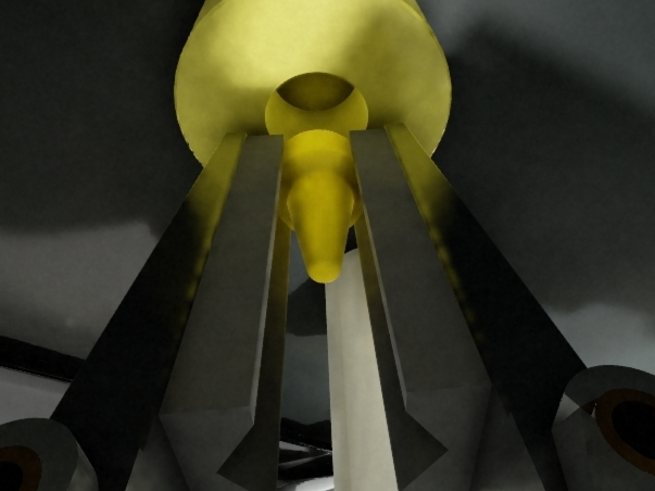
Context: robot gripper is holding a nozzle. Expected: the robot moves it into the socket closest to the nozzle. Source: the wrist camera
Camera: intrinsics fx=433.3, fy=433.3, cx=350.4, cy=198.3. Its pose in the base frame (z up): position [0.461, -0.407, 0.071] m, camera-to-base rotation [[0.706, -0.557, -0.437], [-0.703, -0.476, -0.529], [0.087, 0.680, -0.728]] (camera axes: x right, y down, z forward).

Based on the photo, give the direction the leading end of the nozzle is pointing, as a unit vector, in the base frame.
[-0.15, -0.15, -0.98]
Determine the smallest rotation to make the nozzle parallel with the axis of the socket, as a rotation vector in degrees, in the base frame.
[8, -9, 0]
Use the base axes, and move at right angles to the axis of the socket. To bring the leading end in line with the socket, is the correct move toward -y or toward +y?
+y
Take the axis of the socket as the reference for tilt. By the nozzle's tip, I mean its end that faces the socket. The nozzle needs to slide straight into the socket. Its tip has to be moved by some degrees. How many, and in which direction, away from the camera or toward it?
12 degrees, toward the camera.
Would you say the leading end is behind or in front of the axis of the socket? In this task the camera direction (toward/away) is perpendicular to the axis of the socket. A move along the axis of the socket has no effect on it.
Behind
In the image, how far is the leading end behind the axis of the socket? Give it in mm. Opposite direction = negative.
11.8
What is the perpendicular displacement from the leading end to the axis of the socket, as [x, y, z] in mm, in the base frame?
[8.6, 8.2, 0.0]
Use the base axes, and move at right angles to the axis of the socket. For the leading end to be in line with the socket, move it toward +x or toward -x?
+x
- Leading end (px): [318, 171]
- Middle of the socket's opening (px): [317, 119]
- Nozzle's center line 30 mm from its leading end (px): [323, 256]
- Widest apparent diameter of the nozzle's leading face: 91 px
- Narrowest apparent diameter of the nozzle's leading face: 81 px
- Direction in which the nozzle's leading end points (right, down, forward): [-0.09, -0.51, 0.85]
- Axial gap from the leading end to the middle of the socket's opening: 2.1 mm
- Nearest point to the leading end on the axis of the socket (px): [317, 125]
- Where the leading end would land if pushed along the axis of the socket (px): [318, 165]
